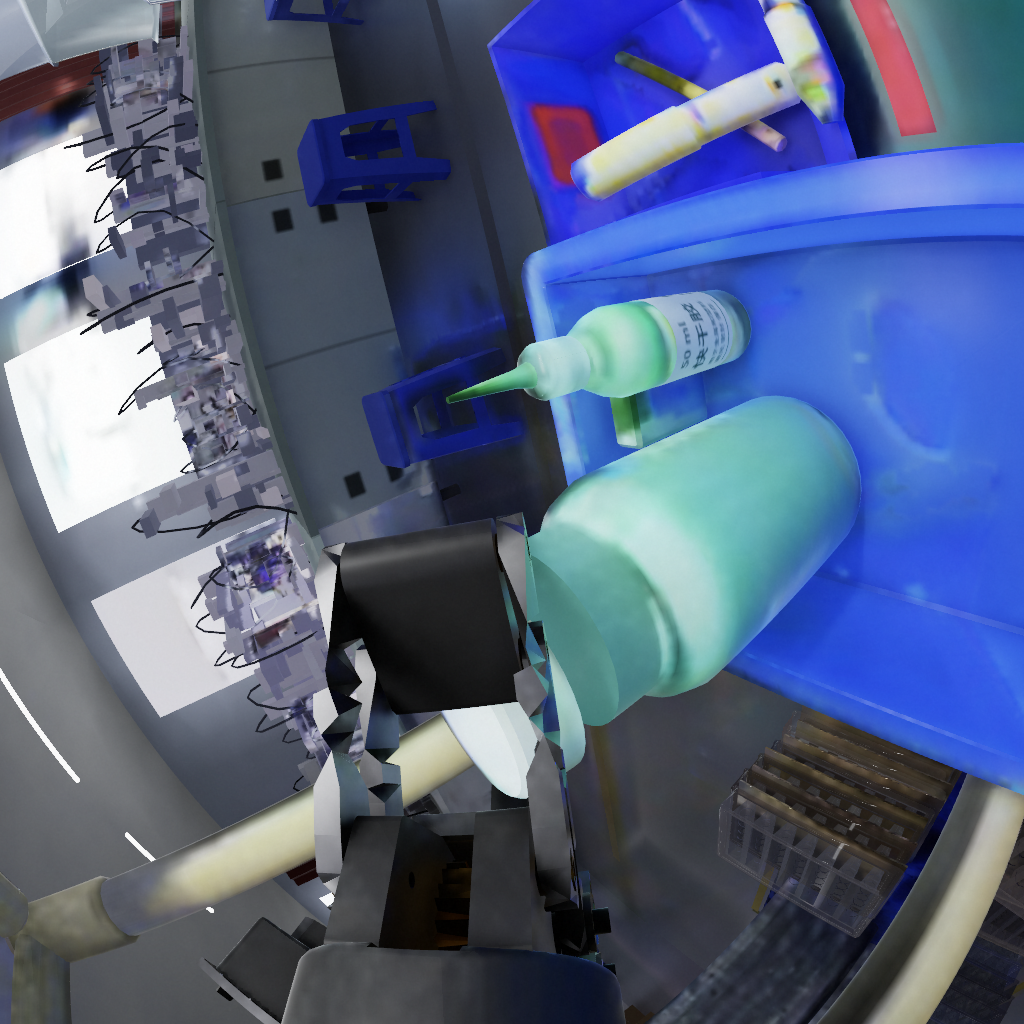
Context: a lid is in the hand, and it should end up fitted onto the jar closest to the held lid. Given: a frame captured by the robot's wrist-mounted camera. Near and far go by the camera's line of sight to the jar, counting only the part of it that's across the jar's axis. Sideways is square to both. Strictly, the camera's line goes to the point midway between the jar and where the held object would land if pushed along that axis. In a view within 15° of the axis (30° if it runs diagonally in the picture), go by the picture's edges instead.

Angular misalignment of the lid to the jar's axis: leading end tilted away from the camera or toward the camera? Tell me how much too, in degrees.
1° away
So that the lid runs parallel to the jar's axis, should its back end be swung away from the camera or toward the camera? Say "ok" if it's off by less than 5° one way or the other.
ok
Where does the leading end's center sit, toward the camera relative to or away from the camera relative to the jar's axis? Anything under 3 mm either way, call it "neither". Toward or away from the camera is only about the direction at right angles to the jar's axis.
away
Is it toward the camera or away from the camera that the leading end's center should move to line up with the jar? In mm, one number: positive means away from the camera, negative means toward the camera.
-10
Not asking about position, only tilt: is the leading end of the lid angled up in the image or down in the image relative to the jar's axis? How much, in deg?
2° down
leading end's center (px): (513, 676)
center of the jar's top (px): (546, 641)
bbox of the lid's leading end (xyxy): [457, 576, 585, 766]
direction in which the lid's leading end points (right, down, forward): [0.82, -0.34, 0.46]
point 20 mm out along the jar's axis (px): (491, 675)
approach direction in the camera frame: [0.81, -0.38, 0.46]
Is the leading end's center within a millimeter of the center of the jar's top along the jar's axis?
no
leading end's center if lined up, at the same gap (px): (516, 660)
